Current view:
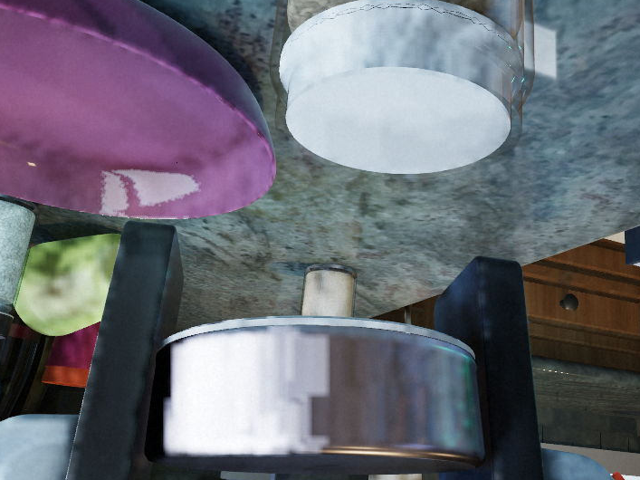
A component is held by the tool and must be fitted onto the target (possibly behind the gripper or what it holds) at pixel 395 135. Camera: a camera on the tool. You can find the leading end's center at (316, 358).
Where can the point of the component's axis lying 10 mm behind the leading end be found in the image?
(314, 431)
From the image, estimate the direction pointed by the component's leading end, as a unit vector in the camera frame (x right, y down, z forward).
[0.01, -0.92, 0.40]
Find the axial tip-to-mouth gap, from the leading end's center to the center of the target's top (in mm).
37.7
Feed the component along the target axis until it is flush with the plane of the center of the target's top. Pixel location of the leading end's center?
(340, 123)
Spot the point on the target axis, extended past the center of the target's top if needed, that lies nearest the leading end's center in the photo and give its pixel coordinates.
(378, 366)
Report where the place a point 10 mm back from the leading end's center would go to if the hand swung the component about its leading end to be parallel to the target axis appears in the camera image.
(308, 431)
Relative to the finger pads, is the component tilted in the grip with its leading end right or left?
left
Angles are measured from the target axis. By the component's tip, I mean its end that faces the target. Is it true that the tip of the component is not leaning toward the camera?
Yes
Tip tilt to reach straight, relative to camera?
6° toward the camera.
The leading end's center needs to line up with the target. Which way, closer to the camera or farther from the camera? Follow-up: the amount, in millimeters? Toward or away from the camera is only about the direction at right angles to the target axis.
2.6 mm farther
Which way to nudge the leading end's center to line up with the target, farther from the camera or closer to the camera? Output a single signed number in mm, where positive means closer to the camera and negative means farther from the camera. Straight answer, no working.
-2.6
